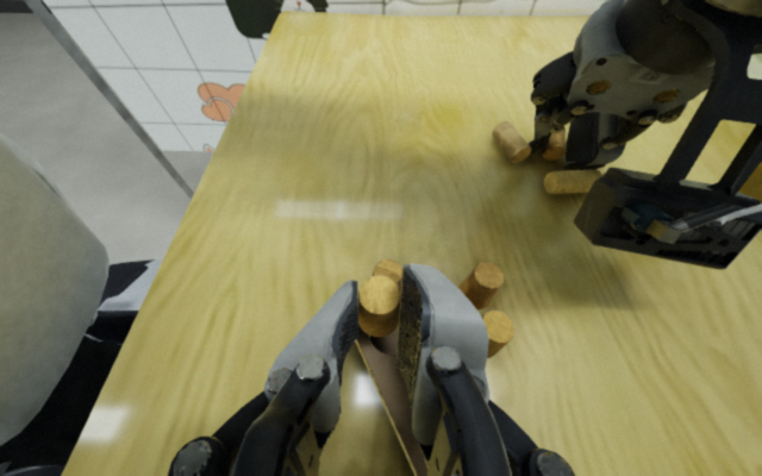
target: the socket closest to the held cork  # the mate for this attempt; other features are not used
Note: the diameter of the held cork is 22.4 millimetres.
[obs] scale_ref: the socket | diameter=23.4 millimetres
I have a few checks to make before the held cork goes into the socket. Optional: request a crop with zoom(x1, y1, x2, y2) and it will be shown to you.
zoom(310, 240, 430, 360)
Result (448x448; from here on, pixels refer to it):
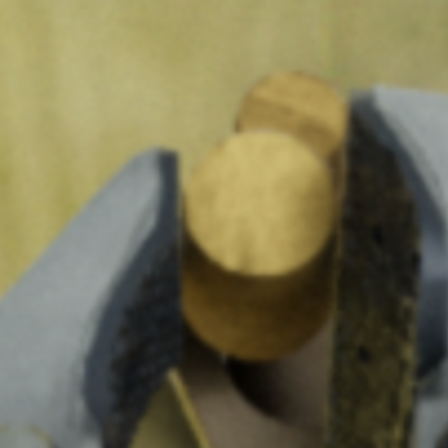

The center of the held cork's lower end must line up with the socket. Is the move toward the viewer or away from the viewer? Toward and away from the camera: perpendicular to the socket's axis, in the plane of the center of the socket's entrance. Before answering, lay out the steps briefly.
Leading end at (257, 278), socket at (301, 339)
Gap along the axis ≈ 11.7 mm
Pushed straight in, it lands at (257, 303)
Its miss has a component of 32.4 px away from the viewer
Scale that way ≈ 6.88 px/mm
Offset = 32.4 / 6.88 = 4.7 mm
Final answer: toward
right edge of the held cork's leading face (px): (338, 285)
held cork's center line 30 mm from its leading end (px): (261, 201)
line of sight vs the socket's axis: 15°
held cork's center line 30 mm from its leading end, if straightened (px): (258, 195)
